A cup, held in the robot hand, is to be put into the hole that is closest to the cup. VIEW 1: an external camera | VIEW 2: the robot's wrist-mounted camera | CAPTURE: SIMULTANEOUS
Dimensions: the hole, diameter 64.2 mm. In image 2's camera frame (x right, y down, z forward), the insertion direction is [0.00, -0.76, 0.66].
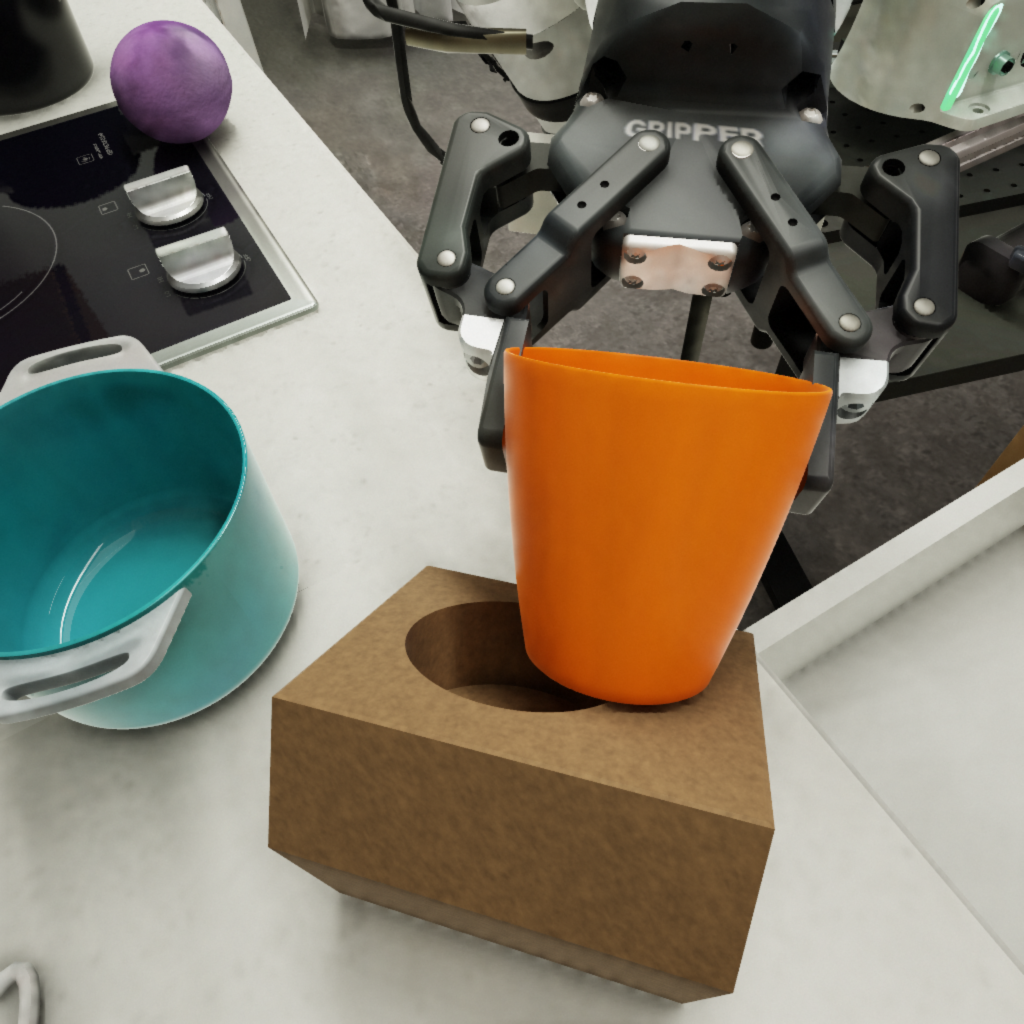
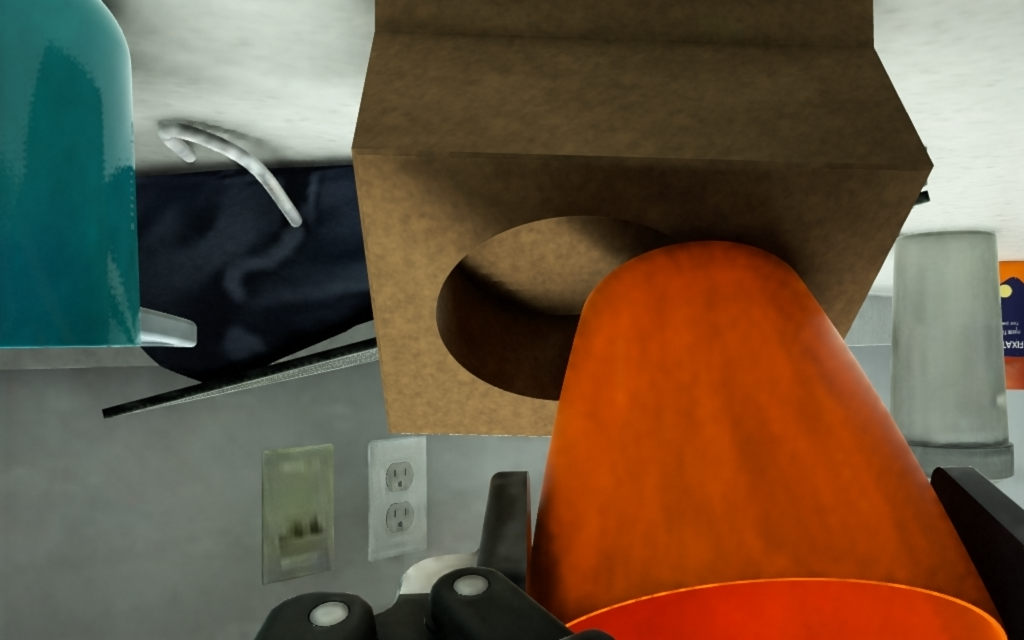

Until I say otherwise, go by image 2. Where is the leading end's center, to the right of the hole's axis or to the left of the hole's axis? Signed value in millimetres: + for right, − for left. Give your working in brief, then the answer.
Leading end at (691, 318), hole at (575, 319)
Gap along the axis ≈ 2.0 mm
Pushed straight in, it lands at (690, 312)
Its miss has a component of 114.8 px right
Scale that way ≈ 4.4 px/mm
Offset = 114.8 / 4.4 = 26.1 mm
Answer: +26.1
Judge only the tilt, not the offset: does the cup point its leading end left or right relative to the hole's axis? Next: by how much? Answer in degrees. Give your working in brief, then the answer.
Leading end at (691, 318)
50 mm back along its center line: (725, 518)
If it were straight, that would be at (727, 518)
The difference has a component of 2.4 px left
At about 5.42 px/mm, that's 2.4 / 5.42 = 0.4 mm
Its rear end leans asin(0.4 / 50) = 0° that way
Answer: 0°
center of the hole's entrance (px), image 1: (521, 648)
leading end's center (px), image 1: (616, 657)
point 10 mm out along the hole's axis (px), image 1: (525, 616)
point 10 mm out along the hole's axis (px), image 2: (577, 353)
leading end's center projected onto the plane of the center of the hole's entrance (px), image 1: (615, 664)
